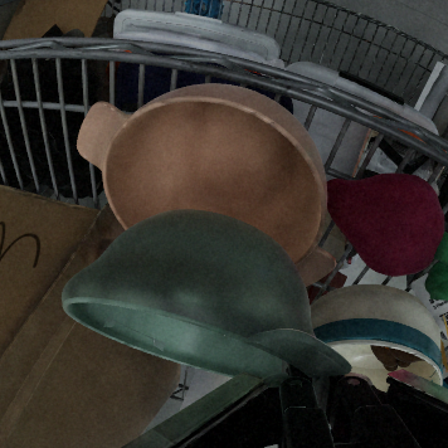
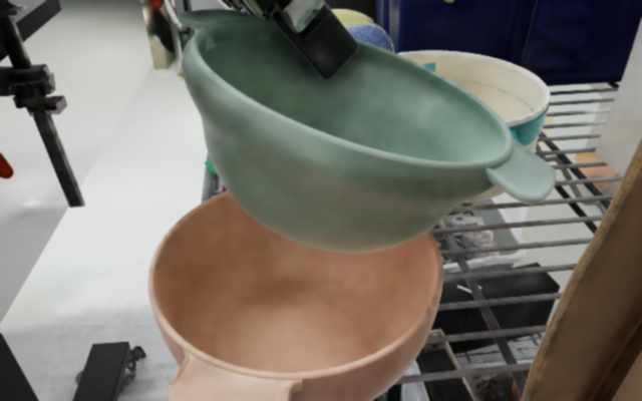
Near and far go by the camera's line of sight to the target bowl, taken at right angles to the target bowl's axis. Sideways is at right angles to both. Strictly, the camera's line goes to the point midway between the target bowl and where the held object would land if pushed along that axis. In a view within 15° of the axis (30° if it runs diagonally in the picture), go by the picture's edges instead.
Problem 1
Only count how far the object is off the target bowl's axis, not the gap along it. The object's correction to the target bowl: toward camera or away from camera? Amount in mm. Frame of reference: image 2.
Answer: Toward camera, 14.4 mm.

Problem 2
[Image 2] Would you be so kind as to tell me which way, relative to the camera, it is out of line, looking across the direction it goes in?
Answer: Away from the camera

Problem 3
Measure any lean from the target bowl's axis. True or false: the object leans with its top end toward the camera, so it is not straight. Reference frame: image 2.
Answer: False

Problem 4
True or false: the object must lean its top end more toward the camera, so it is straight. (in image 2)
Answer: True

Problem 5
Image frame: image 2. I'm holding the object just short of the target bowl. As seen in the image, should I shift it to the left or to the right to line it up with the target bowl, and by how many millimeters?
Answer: To the left, 9.3 mm

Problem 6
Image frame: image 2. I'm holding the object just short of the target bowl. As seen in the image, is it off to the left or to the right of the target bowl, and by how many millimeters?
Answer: To the right, 9.3 mm

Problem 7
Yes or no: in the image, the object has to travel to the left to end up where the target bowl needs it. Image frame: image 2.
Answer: Yes

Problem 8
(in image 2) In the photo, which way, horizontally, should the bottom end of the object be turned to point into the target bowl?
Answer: Right

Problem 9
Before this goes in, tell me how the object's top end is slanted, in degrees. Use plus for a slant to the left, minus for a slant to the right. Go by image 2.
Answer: -17°

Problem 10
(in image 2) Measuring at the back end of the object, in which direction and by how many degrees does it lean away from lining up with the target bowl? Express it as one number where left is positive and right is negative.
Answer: -17°
